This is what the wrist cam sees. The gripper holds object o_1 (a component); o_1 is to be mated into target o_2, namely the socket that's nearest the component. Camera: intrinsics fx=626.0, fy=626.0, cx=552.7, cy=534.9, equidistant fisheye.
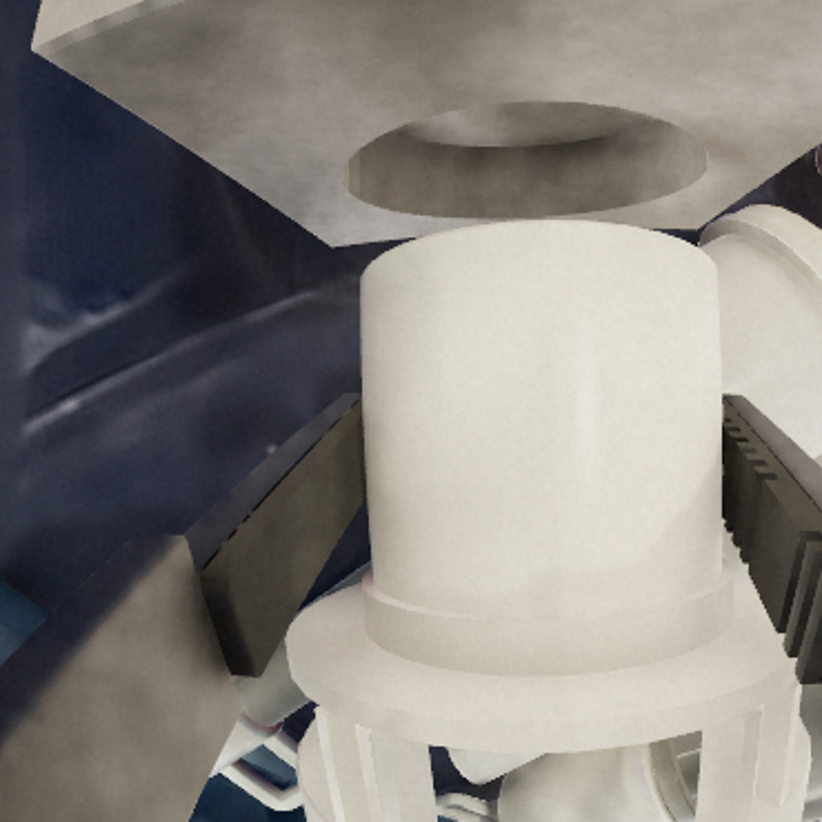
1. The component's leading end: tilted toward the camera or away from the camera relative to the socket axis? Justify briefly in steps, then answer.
If it were straight, the component would be seen about 81° from end-on
It's seen about 76° from end-on
Its back end leans 81 - 76 = 5° toward the camera, so its leading end points away from the camera
Answer: away
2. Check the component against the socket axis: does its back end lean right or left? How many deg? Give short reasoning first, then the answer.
Leading end at (538, 275)
50 mm back along its center line: (548, 606)
If it were straight, that would be at (554, 597)
The difference has a component of 6.5 px left
At about 6.39 px/mm, that's 6.5 / 6.39 = 1.0 mm
Its back end leans asin(1.0 / 50) = 1° that way, so its leading end points right
Answer: left, 1 degree
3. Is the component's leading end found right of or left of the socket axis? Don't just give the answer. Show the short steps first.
Leading end at (538, 275), socket at (525, 174)
Gap along the axis ≈ 18.0 mm
Pushed straight in, it lands at (533, 163)
Its miss has a component of 7.7 px right
Scale that way ≈ 6.48 px/mm
Offset = 7.7 / 6.48 = 1.2 mm
Answer: right
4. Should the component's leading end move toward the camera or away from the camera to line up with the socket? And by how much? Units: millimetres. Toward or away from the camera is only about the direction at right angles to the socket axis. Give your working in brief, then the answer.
Leading end at (538, 275), socket at (525, 174)
Gap along the axis ≈ 18.0 mm
Pushed straight in, it lands at (533, 163)
Its miss has a component of 11.3 px toward the camera
Scale that way ≈ 1.99 px/mm
Offset = 11.3 / 1.99 = 5.7 mm
Answer: away, 5.7 mm
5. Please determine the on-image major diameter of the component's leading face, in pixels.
354 px
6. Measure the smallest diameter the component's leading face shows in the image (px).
90 px
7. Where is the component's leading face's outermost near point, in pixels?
(537, 218)
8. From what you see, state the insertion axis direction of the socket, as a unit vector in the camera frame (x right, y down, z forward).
[-0.05, -0.97, -0.25]
